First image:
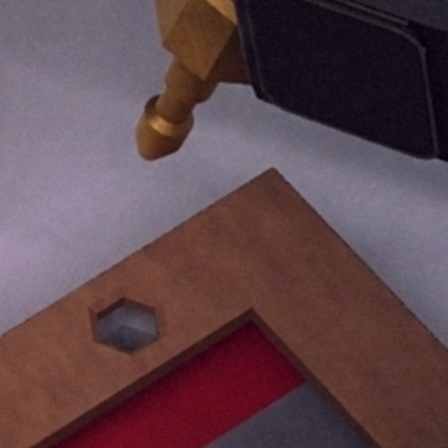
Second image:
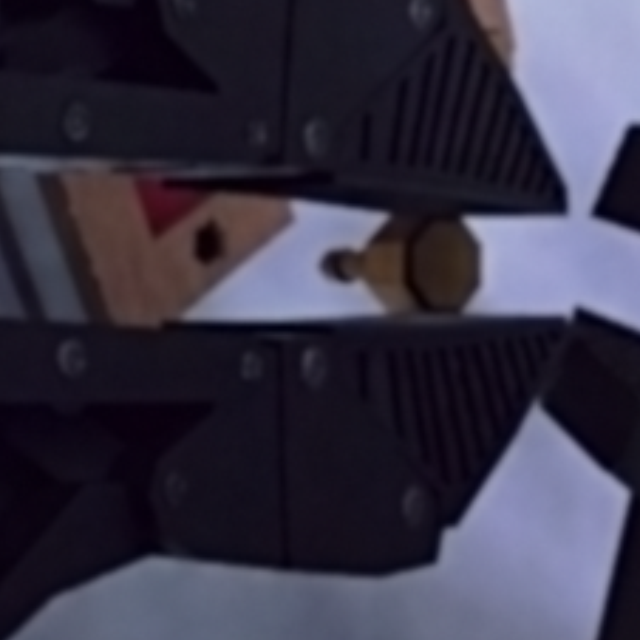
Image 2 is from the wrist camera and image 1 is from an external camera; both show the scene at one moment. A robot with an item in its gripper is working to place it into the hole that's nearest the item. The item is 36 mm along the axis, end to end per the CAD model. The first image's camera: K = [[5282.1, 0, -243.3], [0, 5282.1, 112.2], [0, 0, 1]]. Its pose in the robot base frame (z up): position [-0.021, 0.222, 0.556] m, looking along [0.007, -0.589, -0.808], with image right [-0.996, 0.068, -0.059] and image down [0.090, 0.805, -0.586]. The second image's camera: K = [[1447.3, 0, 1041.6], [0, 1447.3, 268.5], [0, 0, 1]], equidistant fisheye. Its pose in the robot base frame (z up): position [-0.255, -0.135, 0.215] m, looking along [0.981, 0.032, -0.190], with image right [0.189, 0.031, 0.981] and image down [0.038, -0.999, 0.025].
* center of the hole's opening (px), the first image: [127, 320]
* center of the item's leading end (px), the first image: [147, 153]
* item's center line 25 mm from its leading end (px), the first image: [221, 27]
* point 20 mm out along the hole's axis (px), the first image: [127, 225]
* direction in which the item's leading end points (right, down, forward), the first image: [-0.27, 0.57, 0.77]
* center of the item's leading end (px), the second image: [323, 265]
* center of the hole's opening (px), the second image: [210, 245]
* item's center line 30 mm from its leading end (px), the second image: [423, 264]
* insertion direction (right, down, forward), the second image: [-0.98, -0.02, 0.19]
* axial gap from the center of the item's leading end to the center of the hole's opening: 30.0 mm
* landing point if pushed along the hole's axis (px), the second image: [200, 261]
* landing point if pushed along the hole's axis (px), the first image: [147, 297]

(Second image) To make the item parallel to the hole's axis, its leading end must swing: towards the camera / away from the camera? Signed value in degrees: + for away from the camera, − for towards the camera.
-19

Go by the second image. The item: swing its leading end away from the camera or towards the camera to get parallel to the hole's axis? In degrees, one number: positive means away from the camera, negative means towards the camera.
-19

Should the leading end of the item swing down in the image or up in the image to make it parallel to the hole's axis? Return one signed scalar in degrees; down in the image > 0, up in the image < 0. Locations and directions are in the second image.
-1

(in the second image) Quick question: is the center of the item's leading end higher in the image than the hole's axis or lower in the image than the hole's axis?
lower

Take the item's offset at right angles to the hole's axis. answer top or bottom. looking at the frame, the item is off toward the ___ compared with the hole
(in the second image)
bottom

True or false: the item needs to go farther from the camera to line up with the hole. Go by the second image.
True

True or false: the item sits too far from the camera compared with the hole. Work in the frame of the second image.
False

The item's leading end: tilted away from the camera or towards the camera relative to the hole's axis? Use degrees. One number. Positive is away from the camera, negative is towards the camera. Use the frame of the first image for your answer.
-1

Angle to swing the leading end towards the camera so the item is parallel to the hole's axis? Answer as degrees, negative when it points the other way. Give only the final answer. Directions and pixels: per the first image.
-1
